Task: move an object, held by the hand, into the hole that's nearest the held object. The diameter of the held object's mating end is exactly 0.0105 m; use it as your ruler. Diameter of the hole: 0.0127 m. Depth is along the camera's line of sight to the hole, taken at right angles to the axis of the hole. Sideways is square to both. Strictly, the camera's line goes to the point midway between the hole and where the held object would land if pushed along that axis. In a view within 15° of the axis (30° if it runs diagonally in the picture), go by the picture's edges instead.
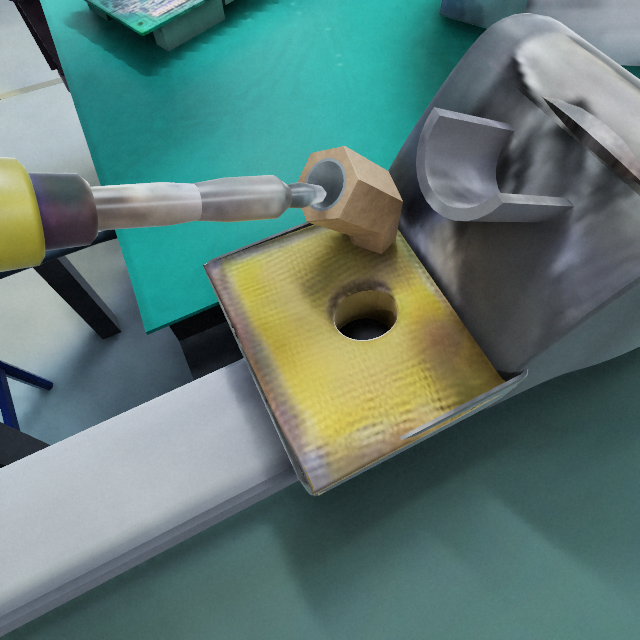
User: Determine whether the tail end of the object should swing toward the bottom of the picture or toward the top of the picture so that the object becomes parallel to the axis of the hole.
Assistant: up
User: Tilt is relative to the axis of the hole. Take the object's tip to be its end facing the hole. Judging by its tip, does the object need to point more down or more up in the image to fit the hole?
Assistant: down
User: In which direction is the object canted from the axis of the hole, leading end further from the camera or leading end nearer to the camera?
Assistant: nearer
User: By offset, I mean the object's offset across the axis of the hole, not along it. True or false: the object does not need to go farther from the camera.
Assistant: False
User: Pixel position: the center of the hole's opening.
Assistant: (324, 184)
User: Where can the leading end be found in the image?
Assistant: (325, 193)
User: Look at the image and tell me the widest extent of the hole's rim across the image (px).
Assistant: 48
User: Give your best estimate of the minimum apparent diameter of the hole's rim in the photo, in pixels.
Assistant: 35
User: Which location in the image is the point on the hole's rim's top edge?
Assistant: (333, 161)
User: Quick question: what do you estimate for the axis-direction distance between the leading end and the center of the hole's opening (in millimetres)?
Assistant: 1.1
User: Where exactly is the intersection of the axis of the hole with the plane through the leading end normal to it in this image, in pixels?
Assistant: (321, 183)
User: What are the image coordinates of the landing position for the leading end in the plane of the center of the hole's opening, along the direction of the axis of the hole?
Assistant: (328, 194)
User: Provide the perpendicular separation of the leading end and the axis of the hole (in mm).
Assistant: 3.3
